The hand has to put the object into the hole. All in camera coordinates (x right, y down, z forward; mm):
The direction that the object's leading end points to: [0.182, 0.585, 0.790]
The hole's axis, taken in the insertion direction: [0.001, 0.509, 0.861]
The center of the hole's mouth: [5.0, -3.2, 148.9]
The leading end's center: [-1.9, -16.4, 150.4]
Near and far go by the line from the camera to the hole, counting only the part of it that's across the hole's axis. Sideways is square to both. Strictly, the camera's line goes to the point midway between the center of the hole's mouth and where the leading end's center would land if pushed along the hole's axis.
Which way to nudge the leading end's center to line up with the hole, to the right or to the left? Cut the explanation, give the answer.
right
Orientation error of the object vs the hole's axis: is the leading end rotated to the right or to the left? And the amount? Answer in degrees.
right, 11°
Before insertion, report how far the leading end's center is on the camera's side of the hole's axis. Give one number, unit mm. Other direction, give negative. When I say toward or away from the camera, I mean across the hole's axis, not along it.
-12.0
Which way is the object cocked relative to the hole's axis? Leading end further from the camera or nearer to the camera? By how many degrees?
nearer, 6°
